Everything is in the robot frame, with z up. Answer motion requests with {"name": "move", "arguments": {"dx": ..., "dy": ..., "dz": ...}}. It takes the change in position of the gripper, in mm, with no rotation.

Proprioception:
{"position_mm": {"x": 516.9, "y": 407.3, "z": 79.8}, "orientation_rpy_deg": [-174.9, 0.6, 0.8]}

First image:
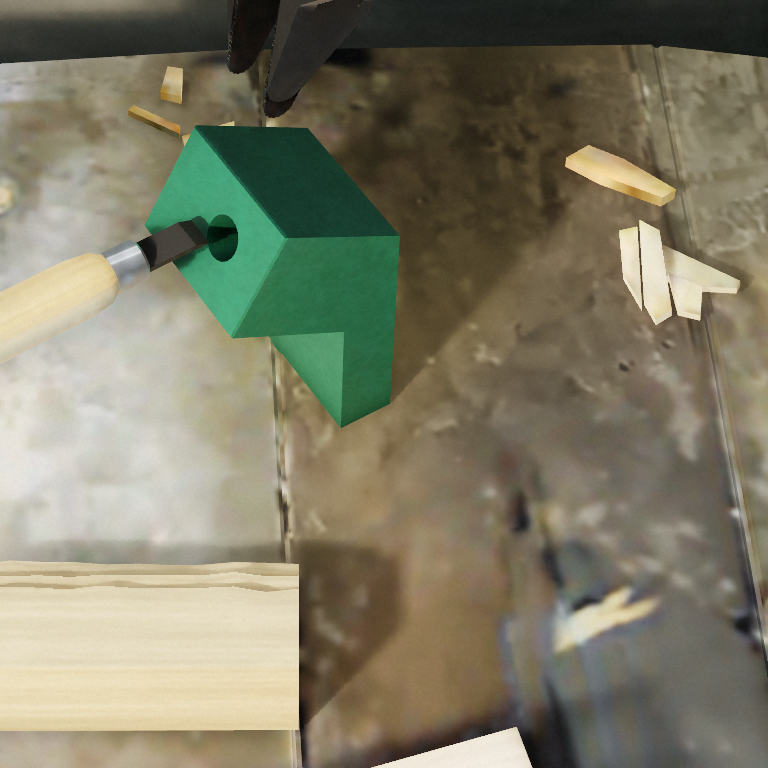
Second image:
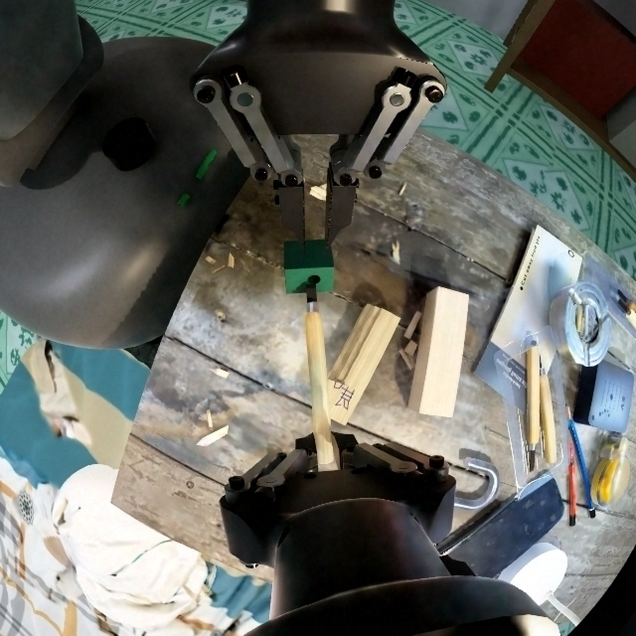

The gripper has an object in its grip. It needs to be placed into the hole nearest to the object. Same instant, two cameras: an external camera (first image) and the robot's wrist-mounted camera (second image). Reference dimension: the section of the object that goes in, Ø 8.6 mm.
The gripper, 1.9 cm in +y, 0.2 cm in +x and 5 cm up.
{"name": "move", "arguments": {"dx": 2.0, "dy": 19.0, "dz": 50.0}}
